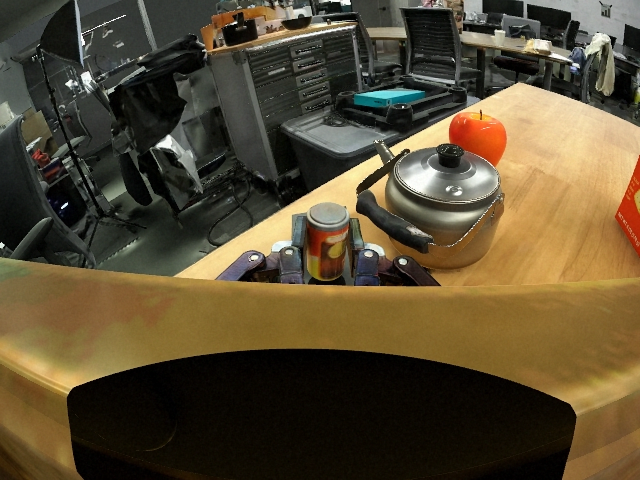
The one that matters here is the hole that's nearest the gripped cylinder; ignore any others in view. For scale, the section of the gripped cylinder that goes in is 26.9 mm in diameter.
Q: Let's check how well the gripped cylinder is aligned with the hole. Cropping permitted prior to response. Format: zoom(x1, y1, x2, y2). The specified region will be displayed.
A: zoom(270, 190, 400, 320)
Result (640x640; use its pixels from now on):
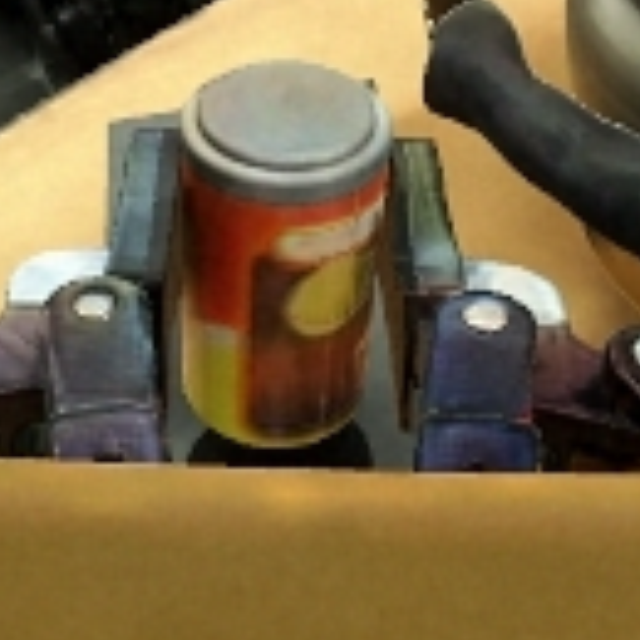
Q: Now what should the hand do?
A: Tilt the gripped cylinder's rear end 10° left, pivoting on its bottom. Shift the gripped cylinder 2.1 mm left and 12.9 mm closer to the camera. Then guide it straight in.
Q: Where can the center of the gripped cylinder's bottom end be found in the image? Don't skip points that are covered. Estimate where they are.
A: (274, 384)
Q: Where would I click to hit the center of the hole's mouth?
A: (277, 468)
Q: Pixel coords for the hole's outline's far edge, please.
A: (263, 399)
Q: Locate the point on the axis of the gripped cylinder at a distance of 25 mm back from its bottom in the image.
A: (280, 259)
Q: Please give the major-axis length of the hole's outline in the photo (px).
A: 191
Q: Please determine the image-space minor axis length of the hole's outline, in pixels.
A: 144
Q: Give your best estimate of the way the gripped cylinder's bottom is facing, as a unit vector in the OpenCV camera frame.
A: [-0.02, 0.75, 0.66]
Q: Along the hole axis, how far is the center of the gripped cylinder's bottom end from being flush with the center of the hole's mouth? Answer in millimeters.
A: 3.7 mm
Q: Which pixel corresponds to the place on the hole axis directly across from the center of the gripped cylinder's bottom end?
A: (273, 451)
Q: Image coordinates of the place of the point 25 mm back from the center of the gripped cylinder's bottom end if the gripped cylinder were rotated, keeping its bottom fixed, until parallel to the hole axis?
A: (249, 263)
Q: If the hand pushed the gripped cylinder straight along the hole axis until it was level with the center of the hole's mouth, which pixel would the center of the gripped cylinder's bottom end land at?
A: (277, 401)
